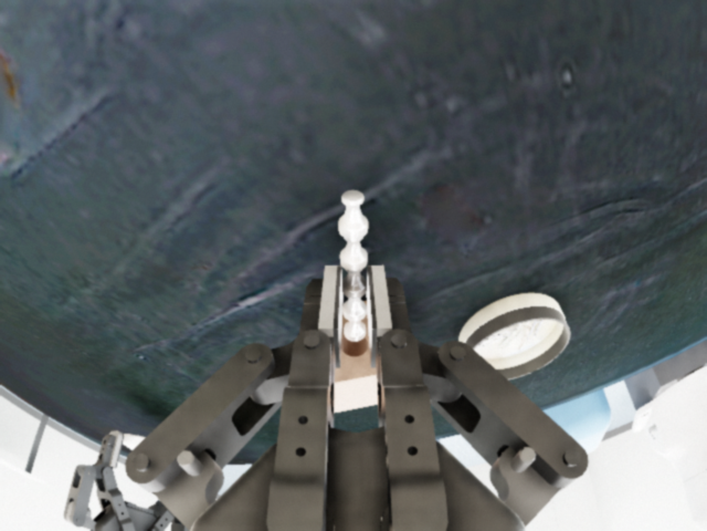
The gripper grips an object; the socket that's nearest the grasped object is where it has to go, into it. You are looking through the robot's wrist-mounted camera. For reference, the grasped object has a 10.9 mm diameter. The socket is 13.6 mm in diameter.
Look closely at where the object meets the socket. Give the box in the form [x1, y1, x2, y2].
[300, 250, 420, 370]
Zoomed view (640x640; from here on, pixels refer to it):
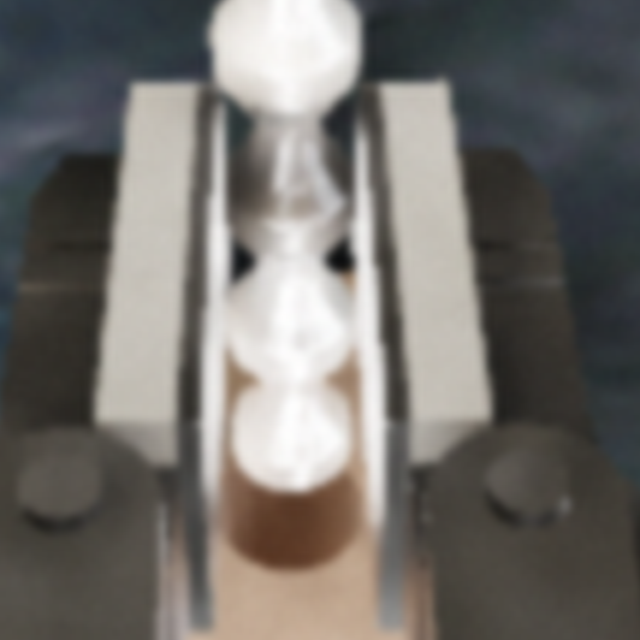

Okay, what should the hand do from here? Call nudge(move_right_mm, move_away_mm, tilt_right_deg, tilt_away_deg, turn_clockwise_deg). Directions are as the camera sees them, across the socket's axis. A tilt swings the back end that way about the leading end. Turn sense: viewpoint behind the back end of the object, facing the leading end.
nudge(-0.2, -6.7, 1, 0, 0)
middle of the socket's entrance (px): (289, 509)
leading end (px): (292, 444)
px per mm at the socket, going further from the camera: 9.0
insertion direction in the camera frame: [0.00, 0.72, 0.69]
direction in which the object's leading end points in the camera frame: [0.01, 0.73, 0.69]
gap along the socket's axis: 1 mm
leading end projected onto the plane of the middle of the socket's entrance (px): (292, 450)
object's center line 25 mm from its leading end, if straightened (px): (294, 271)
